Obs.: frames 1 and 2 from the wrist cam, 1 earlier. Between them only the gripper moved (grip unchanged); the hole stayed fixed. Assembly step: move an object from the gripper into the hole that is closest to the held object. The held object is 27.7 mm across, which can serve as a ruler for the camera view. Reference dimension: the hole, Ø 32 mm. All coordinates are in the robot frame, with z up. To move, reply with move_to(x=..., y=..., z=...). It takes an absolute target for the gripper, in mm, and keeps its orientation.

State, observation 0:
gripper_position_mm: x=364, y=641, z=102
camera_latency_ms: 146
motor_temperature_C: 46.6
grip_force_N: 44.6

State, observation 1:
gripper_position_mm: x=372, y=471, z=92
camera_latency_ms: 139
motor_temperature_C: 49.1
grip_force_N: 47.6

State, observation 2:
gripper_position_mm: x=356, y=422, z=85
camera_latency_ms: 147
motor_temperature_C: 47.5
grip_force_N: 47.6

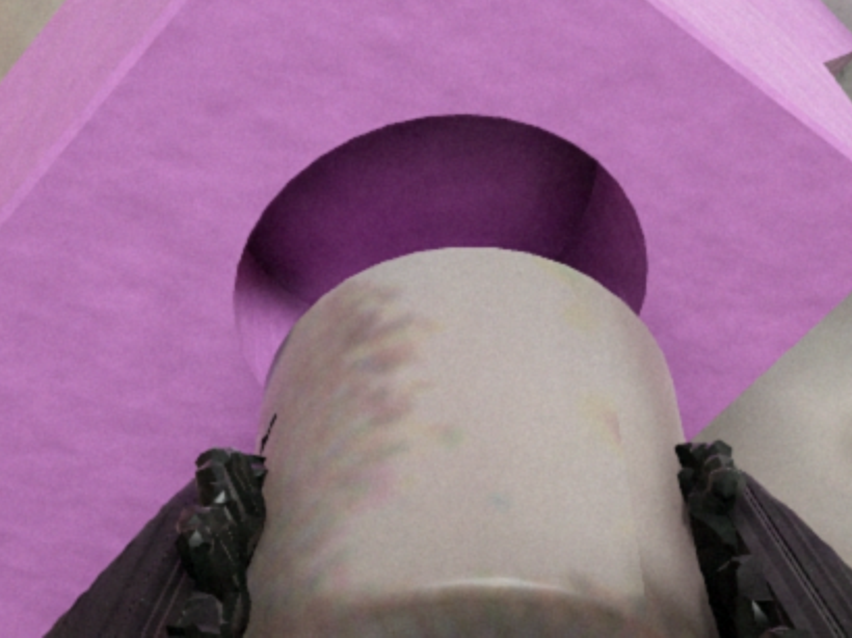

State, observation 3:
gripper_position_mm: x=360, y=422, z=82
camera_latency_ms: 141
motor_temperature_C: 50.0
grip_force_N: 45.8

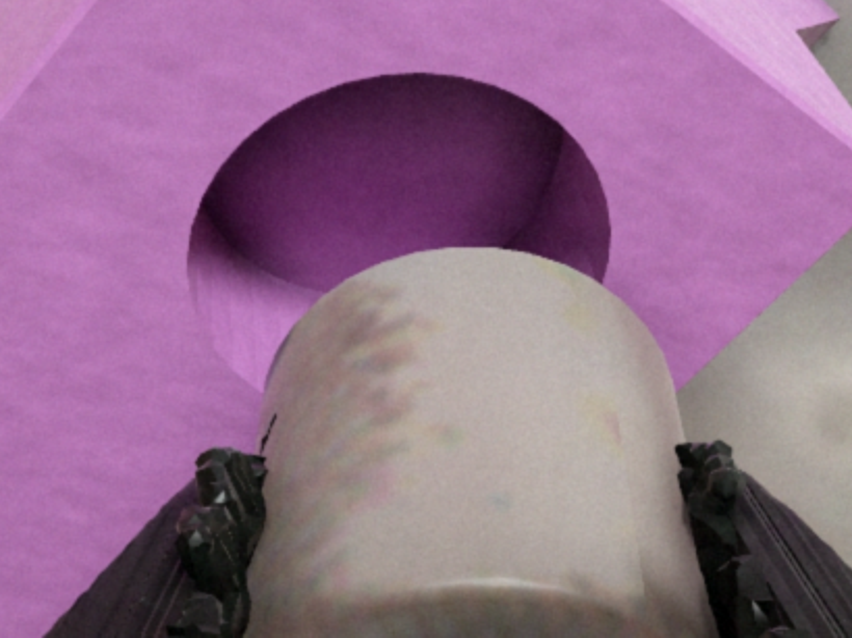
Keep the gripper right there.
move_to(x=360, y=422, z=82)
